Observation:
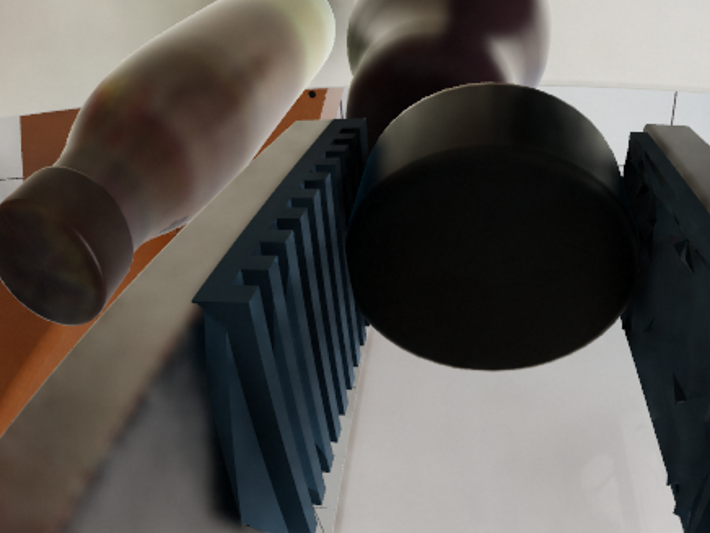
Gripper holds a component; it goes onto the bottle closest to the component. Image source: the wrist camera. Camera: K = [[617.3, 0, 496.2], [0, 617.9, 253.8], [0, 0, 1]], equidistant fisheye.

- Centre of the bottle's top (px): (425, 135)
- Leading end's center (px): (491, 197)
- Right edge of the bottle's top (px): (497, 143)
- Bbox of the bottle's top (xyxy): [355, 66, 497, 197]
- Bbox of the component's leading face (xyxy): [363, 80, 620, 289]
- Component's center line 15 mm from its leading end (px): (491, 283)
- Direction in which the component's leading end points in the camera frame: [0.00, -0.66, 0.75]
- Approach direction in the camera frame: [-0.01, -0.57, 0.82]
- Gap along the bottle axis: 17.9 mm
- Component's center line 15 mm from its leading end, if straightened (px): (491, 271)
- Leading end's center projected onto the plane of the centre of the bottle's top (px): (492, 137)

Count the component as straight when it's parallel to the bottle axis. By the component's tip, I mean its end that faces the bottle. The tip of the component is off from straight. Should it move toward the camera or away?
away

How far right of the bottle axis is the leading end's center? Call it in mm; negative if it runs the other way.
9.8

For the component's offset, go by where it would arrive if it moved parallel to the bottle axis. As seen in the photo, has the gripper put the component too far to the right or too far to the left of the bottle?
It has put it too far to the right.

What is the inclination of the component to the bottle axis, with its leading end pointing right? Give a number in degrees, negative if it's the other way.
-1
